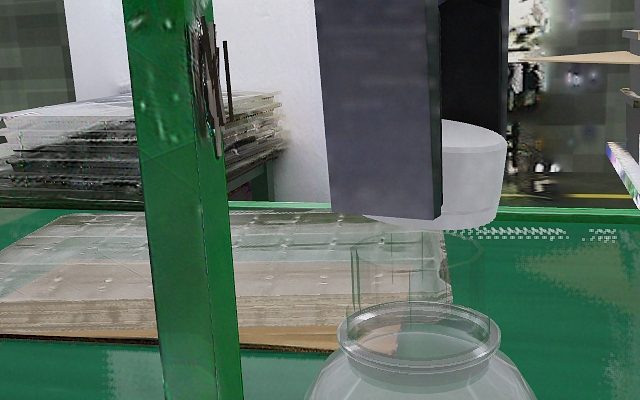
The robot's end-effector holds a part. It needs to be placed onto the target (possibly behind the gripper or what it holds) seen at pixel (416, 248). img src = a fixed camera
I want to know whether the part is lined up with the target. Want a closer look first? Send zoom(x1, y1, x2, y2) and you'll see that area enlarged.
zoom(320, 110, 550, 340)
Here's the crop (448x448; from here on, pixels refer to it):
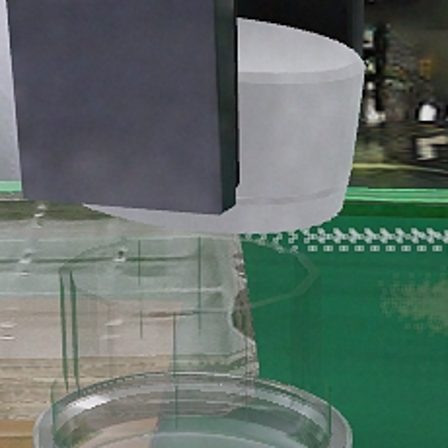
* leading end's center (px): (188, 182)
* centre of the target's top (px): (187, 270)
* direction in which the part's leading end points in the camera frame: [-0.08, 0.95, 0.29]
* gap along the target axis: 11.4 mm
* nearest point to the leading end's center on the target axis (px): (186, 183)
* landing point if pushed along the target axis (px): (189, 269)

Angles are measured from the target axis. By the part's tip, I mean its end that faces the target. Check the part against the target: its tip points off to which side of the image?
Left

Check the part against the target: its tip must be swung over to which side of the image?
Right

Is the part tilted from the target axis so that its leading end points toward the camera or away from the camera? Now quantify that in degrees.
away, 2.5°

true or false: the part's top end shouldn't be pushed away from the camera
false
